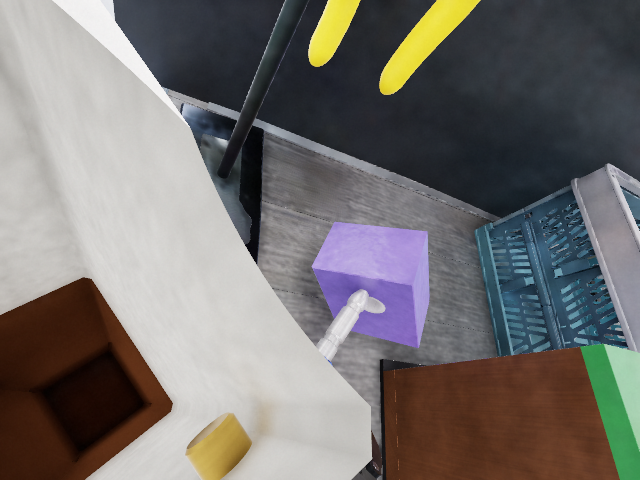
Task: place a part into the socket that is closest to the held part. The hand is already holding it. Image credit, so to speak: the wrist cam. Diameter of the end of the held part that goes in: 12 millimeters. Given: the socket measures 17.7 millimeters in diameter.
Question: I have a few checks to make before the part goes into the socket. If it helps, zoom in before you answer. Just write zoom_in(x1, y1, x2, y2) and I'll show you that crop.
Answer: zoom_in(300, 240, 430, 370)
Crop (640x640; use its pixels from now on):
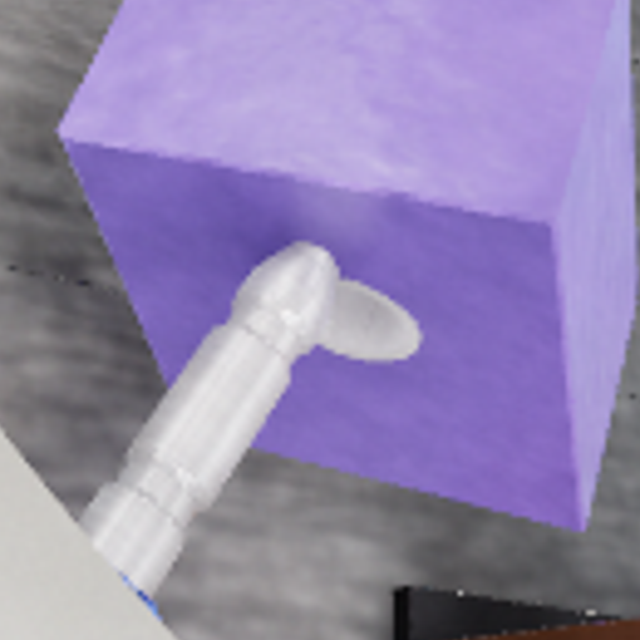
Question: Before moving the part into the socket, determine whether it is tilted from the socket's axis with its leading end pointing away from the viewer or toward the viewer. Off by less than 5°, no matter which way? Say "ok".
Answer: ok
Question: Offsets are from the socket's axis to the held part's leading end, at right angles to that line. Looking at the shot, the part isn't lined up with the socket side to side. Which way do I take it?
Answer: Right
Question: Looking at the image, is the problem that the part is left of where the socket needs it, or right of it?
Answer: It's left of it.
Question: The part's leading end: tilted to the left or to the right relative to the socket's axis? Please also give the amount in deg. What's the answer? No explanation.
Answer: right, 11.6°
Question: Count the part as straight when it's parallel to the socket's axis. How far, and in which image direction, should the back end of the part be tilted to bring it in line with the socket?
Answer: 11.6° to the right
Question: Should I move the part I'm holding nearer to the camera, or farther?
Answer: I should move it farther.
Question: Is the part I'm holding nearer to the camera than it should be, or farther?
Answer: It's nearer than it should be.
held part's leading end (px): (315, 258)
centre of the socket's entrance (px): (346, 318)
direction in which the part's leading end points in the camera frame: [0.55, -0.63, 0.54]
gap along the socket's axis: 2 mm
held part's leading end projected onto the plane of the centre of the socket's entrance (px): (320, 245)
